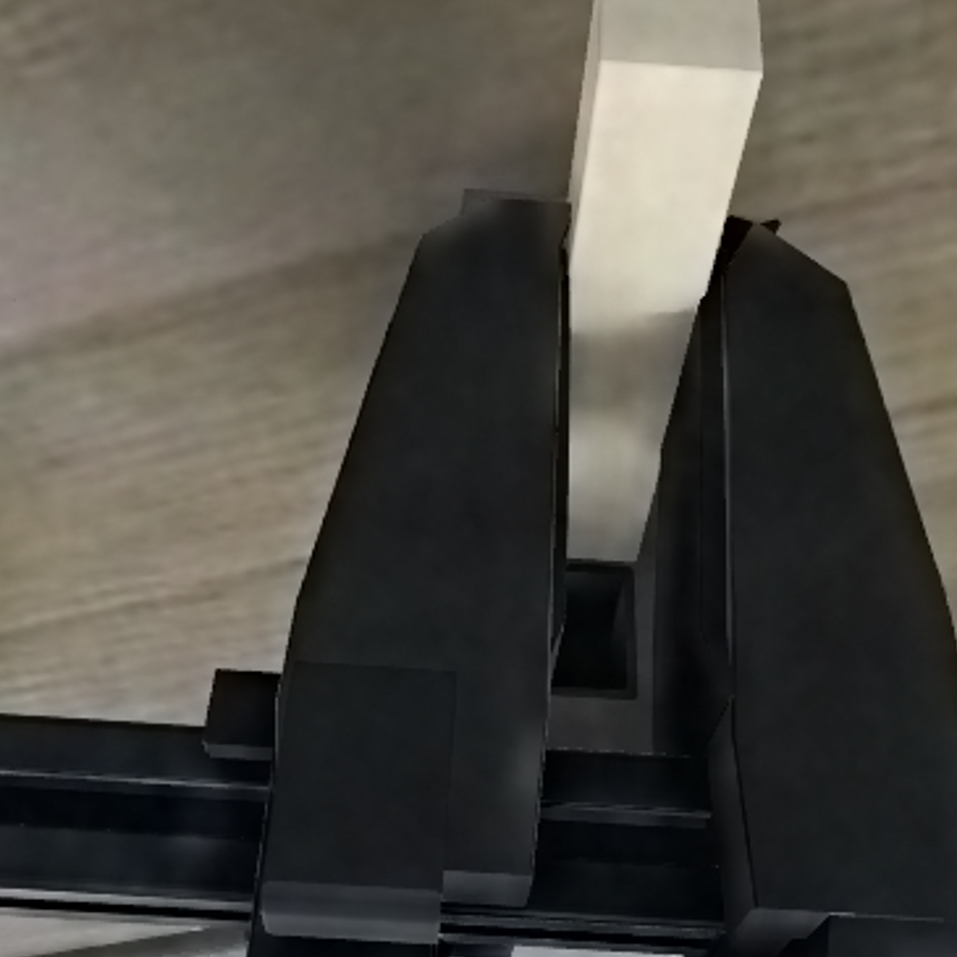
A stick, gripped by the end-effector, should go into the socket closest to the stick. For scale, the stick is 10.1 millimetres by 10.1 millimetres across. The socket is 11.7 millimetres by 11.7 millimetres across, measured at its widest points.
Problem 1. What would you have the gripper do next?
Swing the stick's back end 8 degrees further from the camera, pivoting on its leading end. Shift the stick 9.7 mm nearer to the camera. Then slide it straight in.

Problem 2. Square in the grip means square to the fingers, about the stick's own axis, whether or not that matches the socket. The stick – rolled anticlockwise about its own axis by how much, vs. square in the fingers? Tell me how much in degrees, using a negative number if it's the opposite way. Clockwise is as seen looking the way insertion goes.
0
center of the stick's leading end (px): (583, 509)
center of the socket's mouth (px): (562, 627)
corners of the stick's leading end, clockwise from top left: (532, 457), (636, 464), (636, 563), (527, 556)
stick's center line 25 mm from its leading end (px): (609, 372)
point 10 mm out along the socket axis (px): (574, 566)
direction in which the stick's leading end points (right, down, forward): [-0.07, 0.64, 0.77]
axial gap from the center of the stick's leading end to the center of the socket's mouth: 4.8 mm
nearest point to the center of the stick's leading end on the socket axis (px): (568, 599)
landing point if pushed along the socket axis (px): (577, 538)
